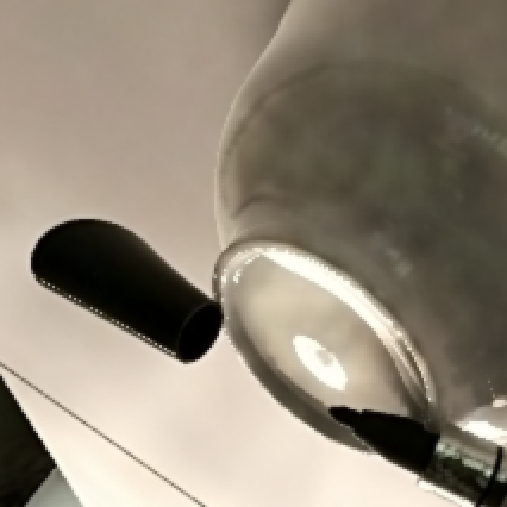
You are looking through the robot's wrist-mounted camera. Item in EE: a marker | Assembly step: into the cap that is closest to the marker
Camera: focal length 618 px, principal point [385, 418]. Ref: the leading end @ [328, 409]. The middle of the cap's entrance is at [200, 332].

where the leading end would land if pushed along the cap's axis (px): [206, 336]
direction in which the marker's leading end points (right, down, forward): [-0.92, -0.40, 0.00]
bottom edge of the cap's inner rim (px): [184, 358]
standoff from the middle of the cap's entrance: 33.2 mm
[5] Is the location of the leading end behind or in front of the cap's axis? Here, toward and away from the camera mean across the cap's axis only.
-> behind
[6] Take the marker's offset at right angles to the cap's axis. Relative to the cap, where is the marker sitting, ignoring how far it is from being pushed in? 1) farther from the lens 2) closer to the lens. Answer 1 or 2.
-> 1
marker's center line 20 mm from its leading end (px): [414, 446]
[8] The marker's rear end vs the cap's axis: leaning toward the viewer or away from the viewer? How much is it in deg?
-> 11 degrees away
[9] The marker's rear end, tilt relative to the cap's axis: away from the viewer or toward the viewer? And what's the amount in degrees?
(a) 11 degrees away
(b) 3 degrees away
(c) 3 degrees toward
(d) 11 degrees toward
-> a
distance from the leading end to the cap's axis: 3.3 mm
